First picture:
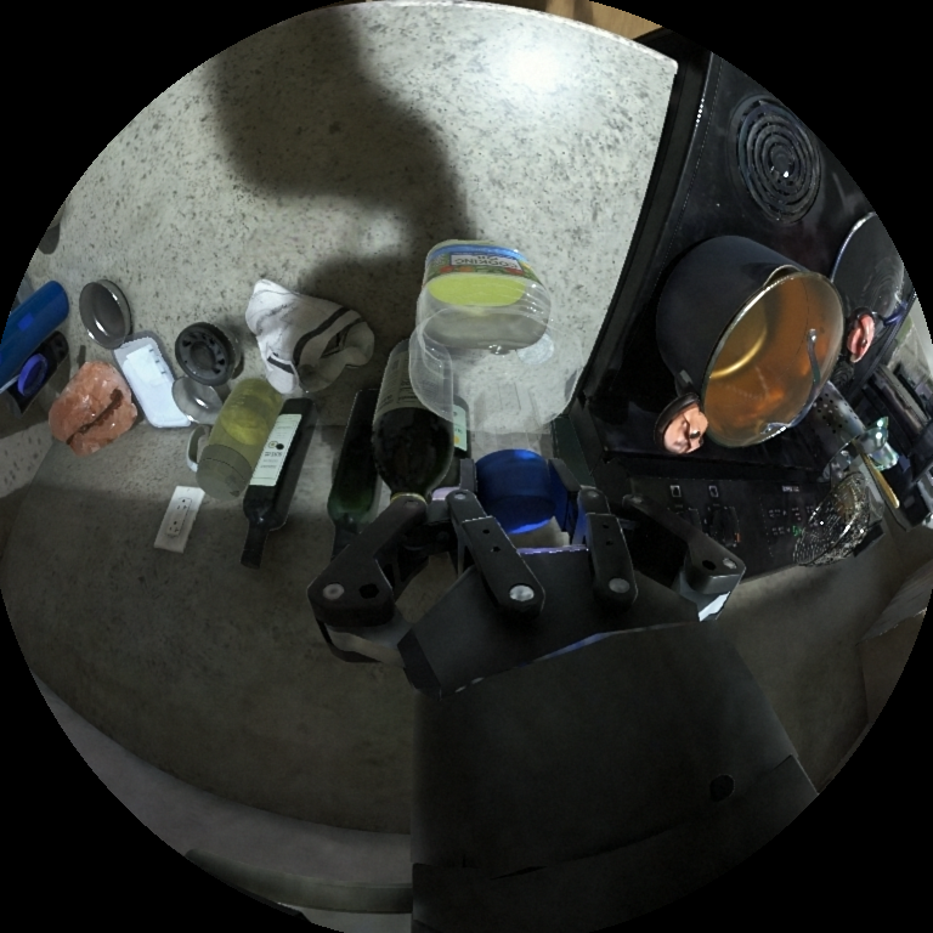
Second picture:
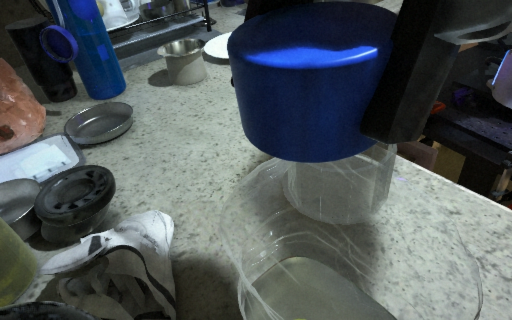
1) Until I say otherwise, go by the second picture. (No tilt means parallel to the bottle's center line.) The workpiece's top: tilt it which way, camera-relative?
Away from the camera.
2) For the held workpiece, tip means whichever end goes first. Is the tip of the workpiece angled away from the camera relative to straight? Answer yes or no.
yes
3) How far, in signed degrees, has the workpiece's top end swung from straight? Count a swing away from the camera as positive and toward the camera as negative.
-1.9°
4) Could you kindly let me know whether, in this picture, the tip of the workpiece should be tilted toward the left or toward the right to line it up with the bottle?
The tip should be tilted toward the left.
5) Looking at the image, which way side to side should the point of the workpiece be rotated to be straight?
Left
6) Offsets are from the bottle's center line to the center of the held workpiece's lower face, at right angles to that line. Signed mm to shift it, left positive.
-8.2 mm
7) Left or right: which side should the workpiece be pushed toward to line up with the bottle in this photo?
right
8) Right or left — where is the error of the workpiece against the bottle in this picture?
Left
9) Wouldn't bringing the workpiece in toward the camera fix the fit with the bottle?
No
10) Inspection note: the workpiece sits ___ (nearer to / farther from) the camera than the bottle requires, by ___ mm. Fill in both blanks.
Nearer to, 11.0 mm
